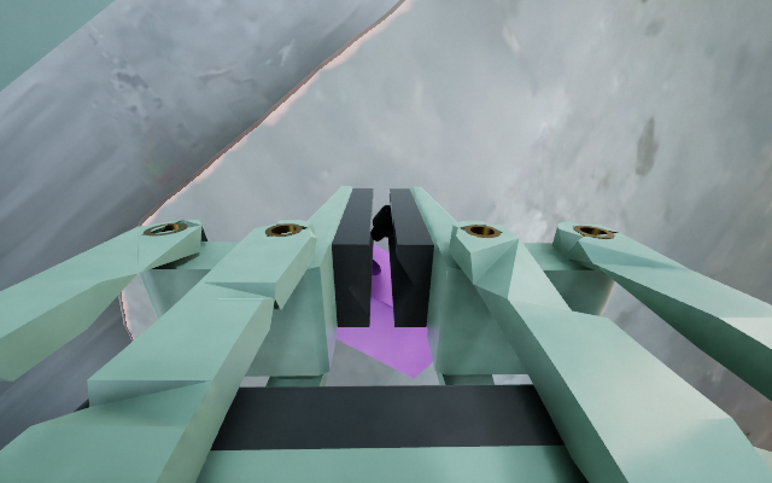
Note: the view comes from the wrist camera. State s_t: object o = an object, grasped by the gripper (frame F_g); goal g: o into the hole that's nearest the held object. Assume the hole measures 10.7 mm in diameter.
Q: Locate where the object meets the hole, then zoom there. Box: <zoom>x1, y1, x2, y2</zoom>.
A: <zoom>280, 190, 410, 320</zoom>
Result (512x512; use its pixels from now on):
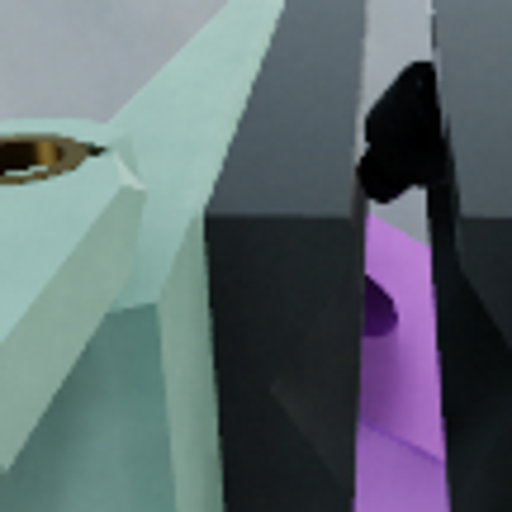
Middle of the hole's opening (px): [353, 298]
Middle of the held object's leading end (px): [374, 183]
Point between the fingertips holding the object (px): [398, 111]
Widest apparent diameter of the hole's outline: 103 px
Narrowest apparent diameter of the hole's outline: 57 px
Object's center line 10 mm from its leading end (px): [425, 127]
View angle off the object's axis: 44°
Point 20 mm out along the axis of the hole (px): [454, 154]
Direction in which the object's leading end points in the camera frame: [-0.49, 0.50, 0.71]
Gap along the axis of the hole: 13 mm
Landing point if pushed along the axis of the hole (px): [315, 273]

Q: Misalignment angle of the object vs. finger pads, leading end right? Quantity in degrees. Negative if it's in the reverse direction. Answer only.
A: -28

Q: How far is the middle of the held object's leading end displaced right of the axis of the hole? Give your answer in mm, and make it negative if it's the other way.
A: -5

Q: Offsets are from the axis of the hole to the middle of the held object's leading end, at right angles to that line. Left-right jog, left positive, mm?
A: -5 mm

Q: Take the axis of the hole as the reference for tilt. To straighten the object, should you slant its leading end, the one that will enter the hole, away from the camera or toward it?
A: toward

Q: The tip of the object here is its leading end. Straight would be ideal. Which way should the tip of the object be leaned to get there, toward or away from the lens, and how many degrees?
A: Toward the lens, 19°
